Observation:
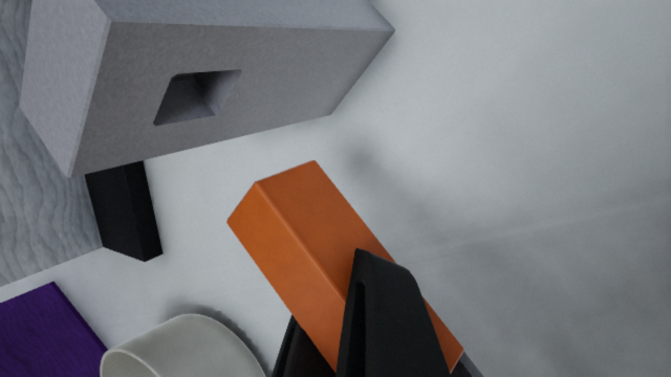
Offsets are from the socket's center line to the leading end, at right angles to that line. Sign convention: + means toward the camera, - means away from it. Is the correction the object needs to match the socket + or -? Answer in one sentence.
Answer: The correction is -.
